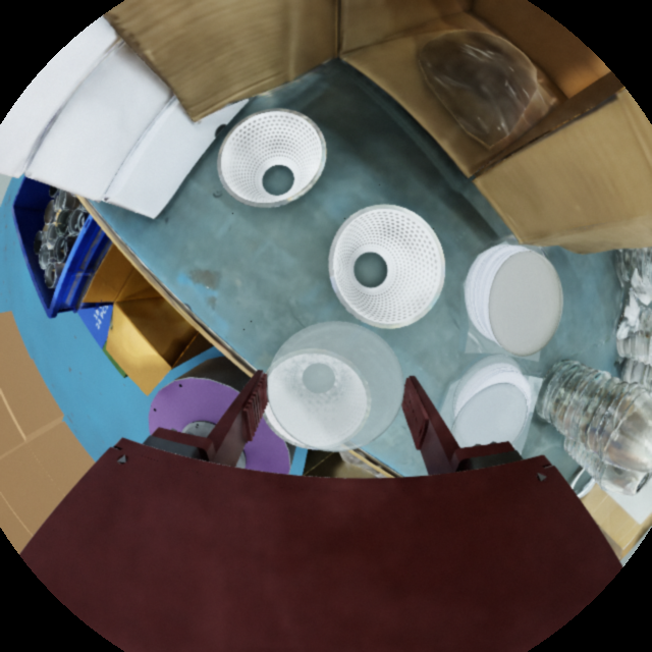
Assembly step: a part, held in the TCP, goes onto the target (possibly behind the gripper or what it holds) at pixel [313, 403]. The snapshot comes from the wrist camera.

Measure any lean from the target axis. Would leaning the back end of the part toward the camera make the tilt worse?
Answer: Yes
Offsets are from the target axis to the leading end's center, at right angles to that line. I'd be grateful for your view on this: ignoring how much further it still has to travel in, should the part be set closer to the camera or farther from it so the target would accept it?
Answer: farther
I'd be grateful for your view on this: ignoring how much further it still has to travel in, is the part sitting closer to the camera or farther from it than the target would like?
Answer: closer
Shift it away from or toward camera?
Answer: Away
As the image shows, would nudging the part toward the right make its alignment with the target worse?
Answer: Yes
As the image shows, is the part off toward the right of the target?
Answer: Yes
